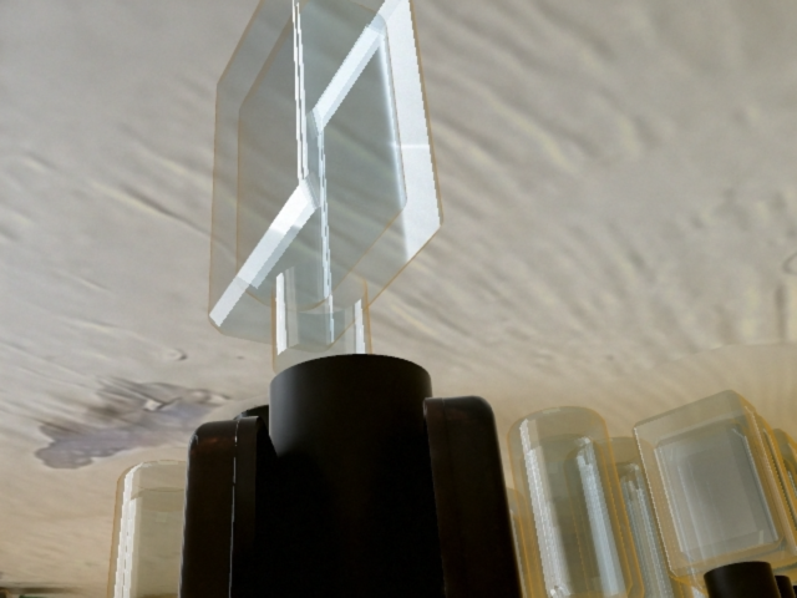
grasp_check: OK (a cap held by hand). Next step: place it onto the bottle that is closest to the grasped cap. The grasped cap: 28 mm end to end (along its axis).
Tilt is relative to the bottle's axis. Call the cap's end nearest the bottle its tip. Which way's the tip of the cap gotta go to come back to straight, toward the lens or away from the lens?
Away

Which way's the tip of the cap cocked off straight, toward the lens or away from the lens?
Toward

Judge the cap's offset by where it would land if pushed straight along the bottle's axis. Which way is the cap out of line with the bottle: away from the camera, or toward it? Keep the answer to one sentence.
It is out of line toward the camera.

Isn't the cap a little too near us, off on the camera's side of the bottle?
Yes

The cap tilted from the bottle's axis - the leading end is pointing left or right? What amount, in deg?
0°

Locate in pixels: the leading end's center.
(350, 387)

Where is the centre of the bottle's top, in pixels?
(322, 365)

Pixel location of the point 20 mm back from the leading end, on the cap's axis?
(359, 559)

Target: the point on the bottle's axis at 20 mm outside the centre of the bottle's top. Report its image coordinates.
(329, 521)

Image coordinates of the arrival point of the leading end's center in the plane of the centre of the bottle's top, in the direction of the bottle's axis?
(348, 350)

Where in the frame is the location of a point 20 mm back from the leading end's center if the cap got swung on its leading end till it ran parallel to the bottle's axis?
(361, 555)
